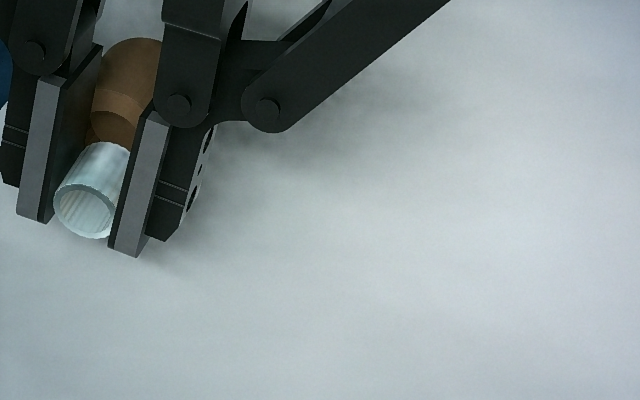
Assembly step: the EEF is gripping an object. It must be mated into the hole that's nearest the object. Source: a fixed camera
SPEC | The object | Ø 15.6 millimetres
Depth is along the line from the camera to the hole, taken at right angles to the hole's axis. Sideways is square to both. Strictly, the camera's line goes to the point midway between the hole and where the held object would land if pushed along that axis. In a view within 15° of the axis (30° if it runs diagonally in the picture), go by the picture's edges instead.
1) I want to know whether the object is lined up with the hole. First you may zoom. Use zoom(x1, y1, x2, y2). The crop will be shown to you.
zoom(10, 90, 200, 280)
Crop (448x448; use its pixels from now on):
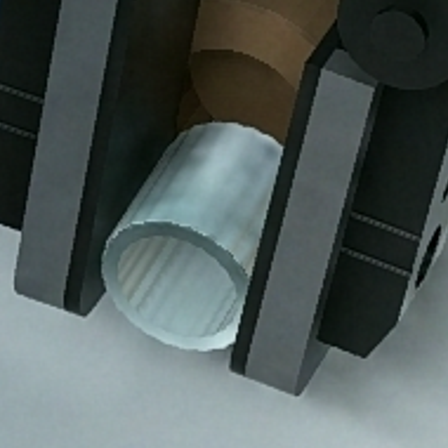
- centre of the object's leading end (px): (242, 183)
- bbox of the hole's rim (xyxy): [152, 48, 312, 197]
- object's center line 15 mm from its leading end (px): (183, 277)
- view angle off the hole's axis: 36°
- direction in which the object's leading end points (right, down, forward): [0.28, -0.60, 0.75]
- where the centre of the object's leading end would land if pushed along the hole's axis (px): (249, 173)
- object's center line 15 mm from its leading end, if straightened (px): (186, 260)
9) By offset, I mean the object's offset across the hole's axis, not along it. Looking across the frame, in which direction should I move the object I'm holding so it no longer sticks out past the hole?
To the left.
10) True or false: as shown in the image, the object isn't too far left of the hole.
True
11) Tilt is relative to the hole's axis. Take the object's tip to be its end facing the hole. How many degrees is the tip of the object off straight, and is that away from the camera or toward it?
7°, toward the camera
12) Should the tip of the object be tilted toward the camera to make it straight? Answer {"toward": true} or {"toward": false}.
{"toward": false}
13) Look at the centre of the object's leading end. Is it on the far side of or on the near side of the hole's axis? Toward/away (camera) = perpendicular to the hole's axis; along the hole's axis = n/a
far side
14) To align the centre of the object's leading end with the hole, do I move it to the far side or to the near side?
near side
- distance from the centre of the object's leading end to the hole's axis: 6 mm
